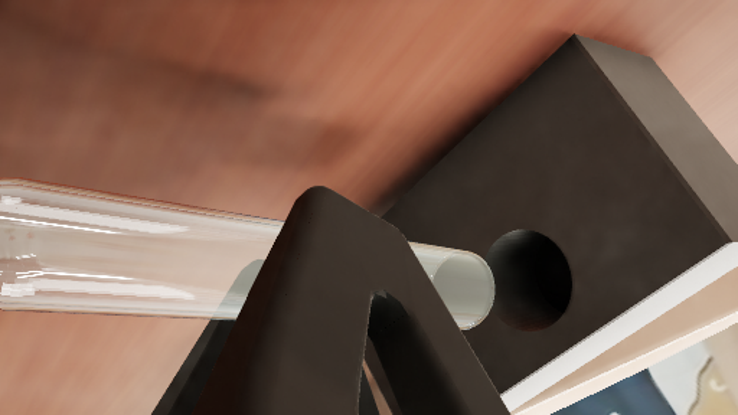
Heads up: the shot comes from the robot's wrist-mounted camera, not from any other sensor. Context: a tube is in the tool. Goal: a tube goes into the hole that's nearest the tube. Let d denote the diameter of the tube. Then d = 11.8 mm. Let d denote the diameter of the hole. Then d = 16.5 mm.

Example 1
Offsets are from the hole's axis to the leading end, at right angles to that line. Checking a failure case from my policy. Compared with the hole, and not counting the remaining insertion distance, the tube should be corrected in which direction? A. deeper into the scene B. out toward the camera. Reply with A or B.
B
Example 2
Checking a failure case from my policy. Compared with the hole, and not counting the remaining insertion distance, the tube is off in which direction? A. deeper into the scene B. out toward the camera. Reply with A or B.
A
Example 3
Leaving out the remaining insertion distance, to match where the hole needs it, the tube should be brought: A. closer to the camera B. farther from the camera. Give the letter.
A
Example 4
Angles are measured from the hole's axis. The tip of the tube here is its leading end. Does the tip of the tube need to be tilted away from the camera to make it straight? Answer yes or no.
no
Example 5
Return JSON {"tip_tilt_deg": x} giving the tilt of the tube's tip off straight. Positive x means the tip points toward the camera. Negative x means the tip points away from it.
{"tip_tilt_deg": -2}
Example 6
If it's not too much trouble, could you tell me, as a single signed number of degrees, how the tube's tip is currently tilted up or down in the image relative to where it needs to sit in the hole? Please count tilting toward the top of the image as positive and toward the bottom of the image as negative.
-9°
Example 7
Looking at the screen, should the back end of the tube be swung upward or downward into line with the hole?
downward
